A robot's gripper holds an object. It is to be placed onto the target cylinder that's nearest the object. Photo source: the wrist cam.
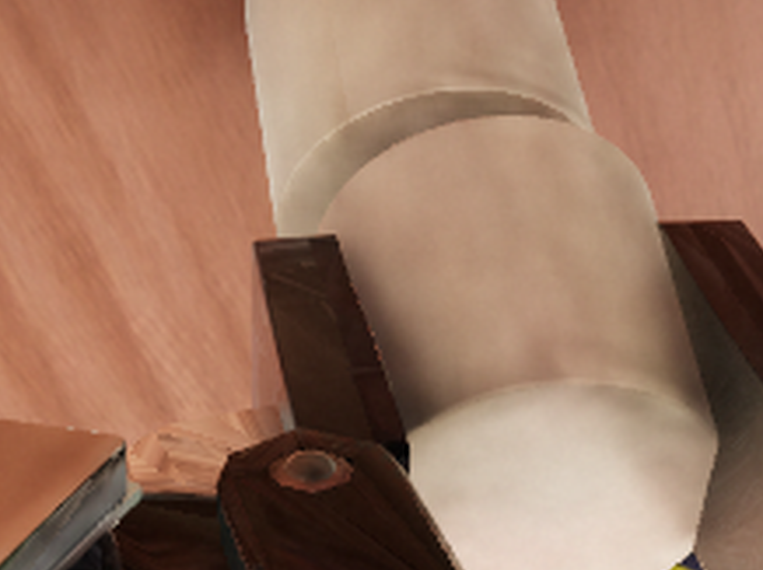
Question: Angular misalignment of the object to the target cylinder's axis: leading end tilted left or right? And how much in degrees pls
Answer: right, 1°
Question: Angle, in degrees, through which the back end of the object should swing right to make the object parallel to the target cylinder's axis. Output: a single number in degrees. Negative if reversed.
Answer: 1
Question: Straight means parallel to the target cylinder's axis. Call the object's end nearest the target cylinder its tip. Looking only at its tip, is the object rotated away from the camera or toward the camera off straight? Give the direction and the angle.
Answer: Away from the camera, 3°
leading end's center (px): (481, 240)
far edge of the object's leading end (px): (507, 350)
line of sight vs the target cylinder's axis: 47°
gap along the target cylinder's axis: 4.3 mm
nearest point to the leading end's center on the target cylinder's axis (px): (449, 247)
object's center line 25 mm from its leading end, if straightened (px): (541, 475)
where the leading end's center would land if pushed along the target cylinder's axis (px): (472, 204)
